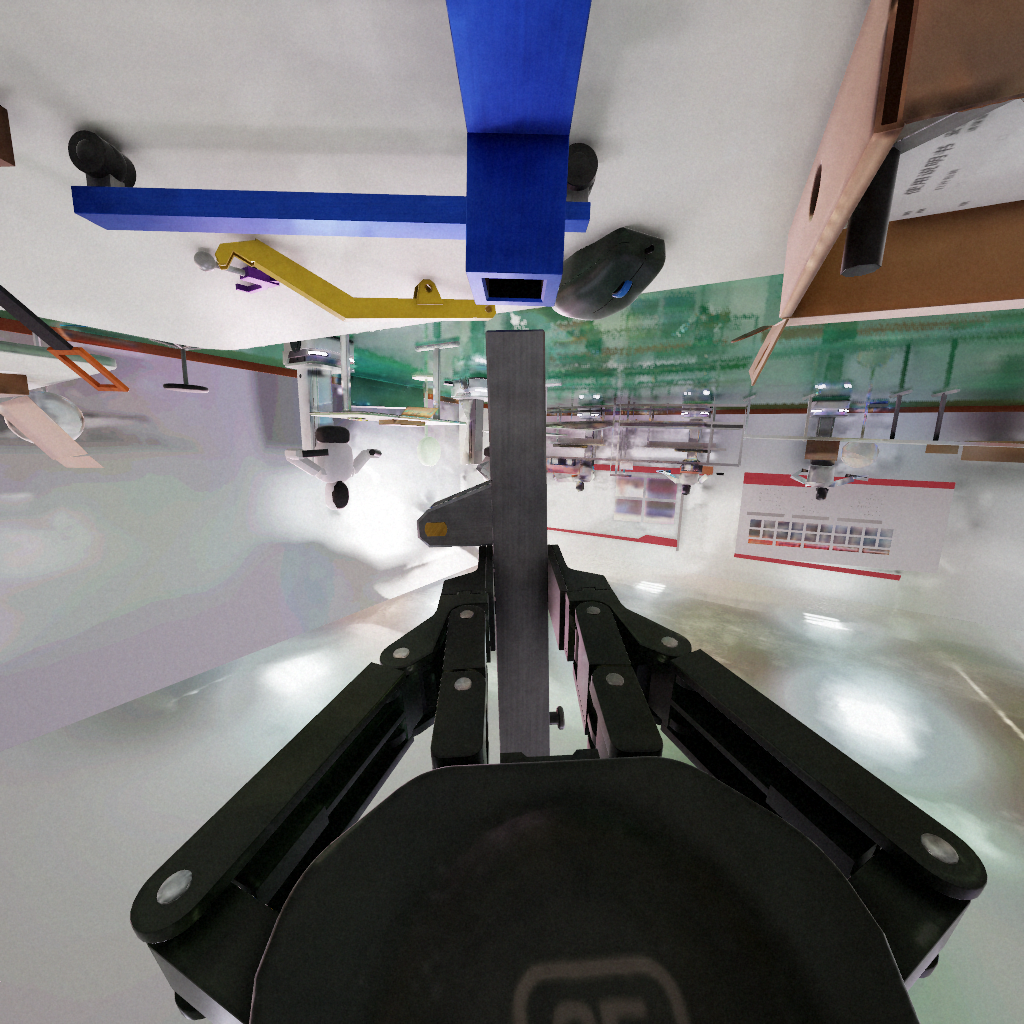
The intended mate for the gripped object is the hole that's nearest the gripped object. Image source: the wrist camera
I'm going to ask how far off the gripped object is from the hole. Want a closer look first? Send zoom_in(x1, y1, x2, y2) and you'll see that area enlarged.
zoom_in(340, 210, 720, 590)
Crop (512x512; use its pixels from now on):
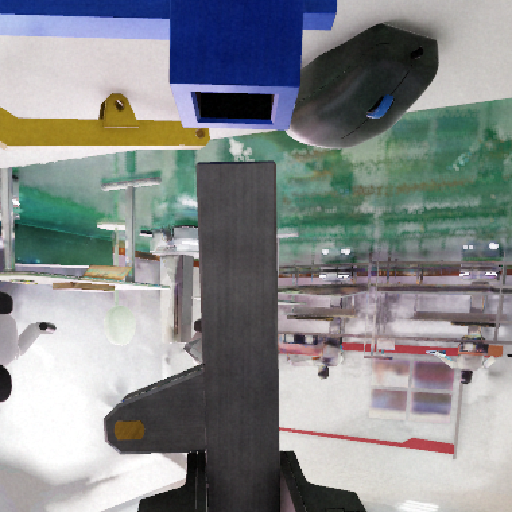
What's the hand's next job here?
Swing the gripped object's tail end 3.3° to the left, pivoting on its leading end. Roll it 2.9° anticlockwise, as seen from its tail end. Move the gripped object 7 mm further from the camera. Then slide it straight in.
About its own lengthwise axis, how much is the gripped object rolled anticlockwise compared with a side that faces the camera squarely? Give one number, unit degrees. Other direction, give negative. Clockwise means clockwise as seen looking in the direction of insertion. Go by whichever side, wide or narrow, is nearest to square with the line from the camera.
-2.7
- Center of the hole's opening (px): (235, 109)
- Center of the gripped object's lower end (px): (234, 170)
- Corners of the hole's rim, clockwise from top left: (192, 92), (276, 94), (271, 123), (198, 121)
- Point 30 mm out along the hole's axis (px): (231, 223)
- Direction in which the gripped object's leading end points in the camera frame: [-0.03, -0.98, -0.17]
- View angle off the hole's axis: 70.9°
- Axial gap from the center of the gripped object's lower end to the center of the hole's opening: 18 mm
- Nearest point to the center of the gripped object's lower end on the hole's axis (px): (232, 177)
